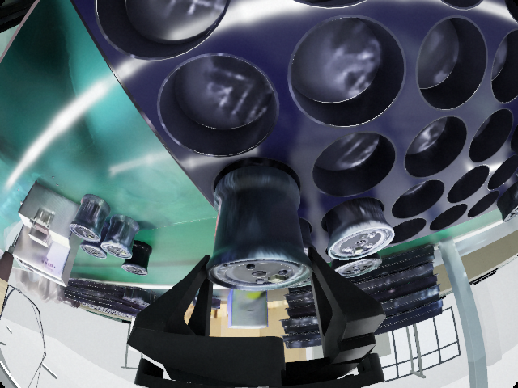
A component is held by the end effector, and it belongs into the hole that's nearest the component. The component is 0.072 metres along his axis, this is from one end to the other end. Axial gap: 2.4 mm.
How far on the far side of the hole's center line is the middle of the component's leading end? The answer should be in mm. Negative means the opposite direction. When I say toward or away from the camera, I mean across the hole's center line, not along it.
+3.3
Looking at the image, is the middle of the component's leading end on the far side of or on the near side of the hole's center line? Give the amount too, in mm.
3.3 mm to the far side
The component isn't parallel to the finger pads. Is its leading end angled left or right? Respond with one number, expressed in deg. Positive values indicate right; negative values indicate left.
+1
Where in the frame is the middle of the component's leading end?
(256, 195)
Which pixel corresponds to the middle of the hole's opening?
(257, 190)
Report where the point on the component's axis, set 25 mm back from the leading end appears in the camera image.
(257, 220)
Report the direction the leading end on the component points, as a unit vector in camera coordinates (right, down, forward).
[-0.03, -0.77, 0.63]
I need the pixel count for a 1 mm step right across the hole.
1.2
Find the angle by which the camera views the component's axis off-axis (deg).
51
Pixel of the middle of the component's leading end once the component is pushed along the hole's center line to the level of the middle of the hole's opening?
(256, 192)
